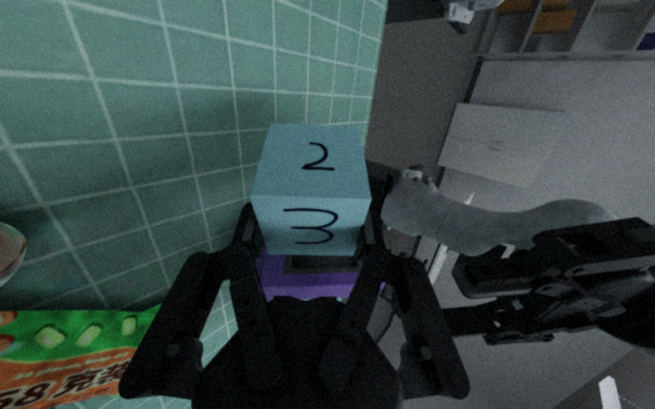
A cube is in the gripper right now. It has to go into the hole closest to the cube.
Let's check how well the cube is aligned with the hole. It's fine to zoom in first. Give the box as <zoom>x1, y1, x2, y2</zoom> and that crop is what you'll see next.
<zoom>230, 110, 480, 360</zoom>
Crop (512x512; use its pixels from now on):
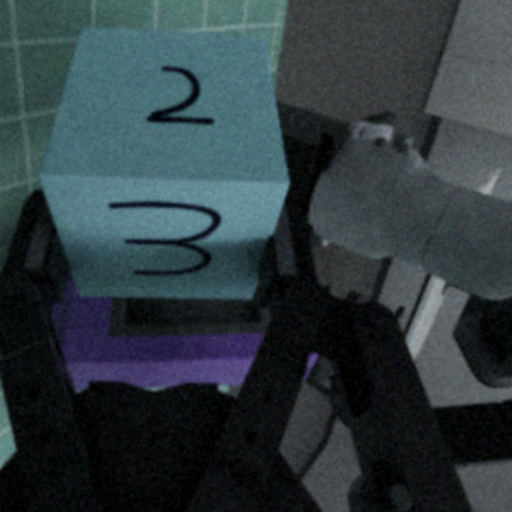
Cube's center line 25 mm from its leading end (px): (169, 184)
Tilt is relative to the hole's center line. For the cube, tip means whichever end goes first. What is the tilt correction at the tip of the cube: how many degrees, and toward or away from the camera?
2° toward the camera
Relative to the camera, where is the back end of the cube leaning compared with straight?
Toward the camera
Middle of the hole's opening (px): (190, 257)
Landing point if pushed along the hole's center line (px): (171, 280)
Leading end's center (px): (169, 222)
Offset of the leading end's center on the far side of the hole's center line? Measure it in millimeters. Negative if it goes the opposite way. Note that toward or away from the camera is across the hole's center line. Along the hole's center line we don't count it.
-13.3
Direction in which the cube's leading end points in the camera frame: [-0.05, 0.62, 0.78]
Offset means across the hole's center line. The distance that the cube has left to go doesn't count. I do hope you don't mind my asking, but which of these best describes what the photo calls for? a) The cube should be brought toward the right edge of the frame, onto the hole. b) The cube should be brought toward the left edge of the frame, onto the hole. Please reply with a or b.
a
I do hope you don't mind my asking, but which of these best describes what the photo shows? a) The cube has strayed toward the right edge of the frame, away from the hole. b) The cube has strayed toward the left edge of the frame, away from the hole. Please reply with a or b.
b
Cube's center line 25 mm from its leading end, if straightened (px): (168, 182)
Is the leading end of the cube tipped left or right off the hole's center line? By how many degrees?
1° left
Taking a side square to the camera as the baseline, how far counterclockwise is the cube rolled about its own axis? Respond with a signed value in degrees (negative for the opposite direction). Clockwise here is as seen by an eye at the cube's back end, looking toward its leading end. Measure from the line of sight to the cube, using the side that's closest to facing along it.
-2
